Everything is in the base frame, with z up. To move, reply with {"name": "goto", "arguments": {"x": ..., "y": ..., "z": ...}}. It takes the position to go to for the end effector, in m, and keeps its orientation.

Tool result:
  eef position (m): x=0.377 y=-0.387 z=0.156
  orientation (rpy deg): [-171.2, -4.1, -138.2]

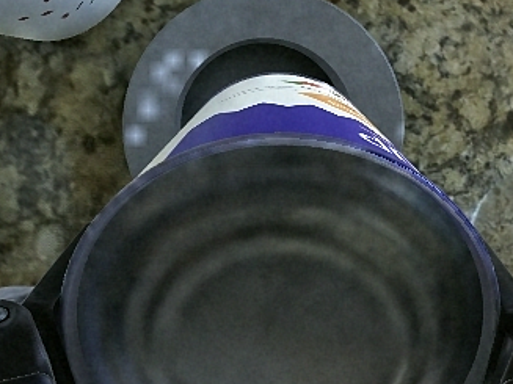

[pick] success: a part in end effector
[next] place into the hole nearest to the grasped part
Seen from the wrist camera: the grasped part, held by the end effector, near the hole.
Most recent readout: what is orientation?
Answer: [-171.2, -4.1, -138.2]

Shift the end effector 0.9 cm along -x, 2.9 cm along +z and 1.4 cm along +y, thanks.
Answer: {"name": "goto", "arguments": {"x": 0.368, "y": -0.373, "z": 0.185}}
